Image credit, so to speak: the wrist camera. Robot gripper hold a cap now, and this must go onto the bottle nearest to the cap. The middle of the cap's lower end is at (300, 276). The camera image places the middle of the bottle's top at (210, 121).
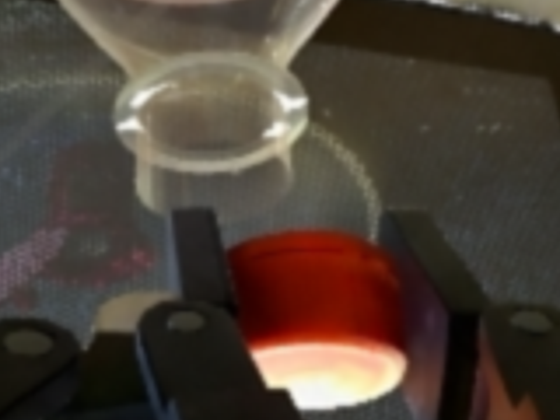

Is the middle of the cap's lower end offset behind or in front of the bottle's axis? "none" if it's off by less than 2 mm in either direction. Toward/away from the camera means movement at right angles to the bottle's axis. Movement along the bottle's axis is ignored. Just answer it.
Behind
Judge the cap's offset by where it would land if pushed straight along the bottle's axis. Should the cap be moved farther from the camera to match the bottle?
No
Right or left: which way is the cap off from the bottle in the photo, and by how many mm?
Right, 12.5 mm
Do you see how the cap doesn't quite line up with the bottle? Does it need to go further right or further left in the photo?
It needs to go further left.
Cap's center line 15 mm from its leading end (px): (307, 366)
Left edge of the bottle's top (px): (114, 129)
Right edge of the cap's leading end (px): (396, 272)
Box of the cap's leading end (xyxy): [206, 230, 396, 316]
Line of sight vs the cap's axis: 63°
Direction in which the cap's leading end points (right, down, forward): [0.03, -0.84, 0.54]
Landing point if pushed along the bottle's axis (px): (284, 131)
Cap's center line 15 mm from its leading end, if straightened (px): (309, 366)
